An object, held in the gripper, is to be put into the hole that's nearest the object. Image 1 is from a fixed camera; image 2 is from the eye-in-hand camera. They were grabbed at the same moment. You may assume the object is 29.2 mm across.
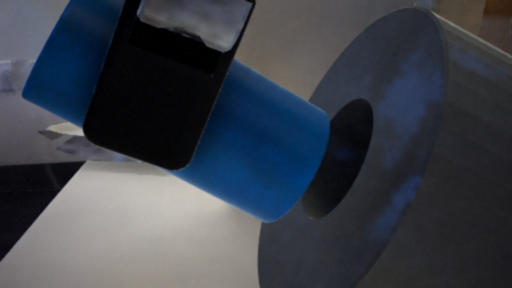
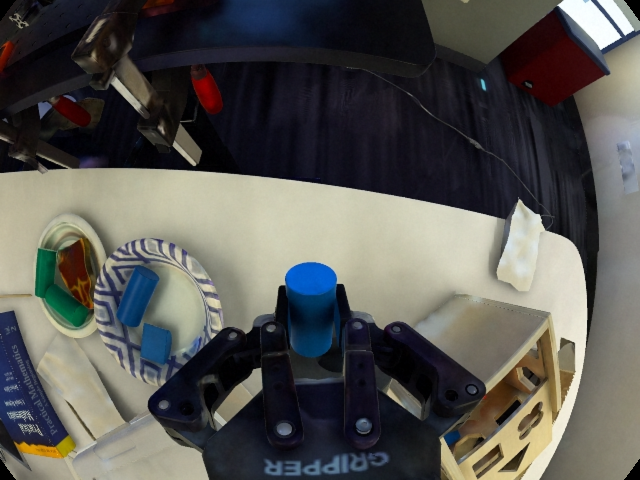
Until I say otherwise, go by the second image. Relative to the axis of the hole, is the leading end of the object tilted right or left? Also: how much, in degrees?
Left, 1°
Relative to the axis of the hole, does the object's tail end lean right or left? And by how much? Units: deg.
Right, 1°
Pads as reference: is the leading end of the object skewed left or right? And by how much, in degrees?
Right, 1°
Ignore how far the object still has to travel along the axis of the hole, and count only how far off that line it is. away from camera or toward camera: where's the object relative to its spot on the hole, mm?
toward camera, 1.4 mm
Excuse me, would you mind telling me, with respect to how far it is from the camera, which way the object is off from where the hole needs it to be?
Too near the camera
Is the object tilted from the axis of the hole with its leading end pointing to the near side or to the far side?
Far side
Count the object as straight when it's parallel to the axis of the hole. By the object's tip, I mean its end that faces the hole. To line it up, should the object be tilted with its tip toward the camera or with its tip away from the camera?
Tilt it 5° with its tip toward the camera.
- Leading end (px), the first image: [293, 166]
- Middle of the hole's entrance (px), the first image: [335, 158]
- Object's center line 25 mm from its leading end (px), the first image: [200, 115]
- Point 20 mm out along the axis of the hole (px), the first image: [269, 128]
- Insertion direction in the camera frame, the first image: [0.88, 0.39, 0.27]
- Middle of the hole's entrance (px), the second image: [338, 354]
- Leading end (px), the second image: [311, 340]
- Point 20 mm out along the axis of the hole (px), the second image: [339, 336]
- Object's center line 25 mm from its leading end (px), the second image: [311, 318]
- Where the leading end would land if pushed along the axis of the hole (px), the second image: [311, 354]
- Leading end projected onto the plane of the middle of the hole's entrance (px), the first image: [353, 192]
